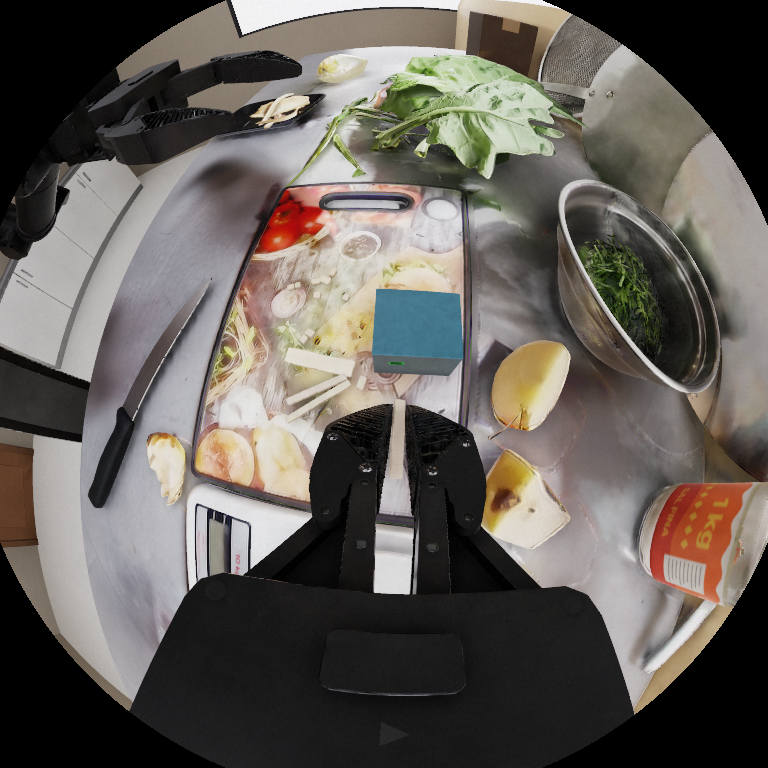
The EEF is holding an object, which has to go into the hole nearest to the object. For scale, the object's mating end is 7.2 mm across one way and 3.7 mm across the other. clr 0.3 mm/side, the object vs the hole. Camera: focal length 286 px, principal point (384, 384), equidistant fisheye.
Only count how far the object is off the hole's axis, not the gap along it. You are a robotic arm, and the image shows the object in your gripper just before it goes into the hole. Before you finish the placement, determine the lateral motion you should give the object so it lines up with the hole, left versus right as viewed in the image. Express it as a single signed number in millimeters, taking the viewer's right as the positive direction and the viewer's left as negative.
-2.8 mm
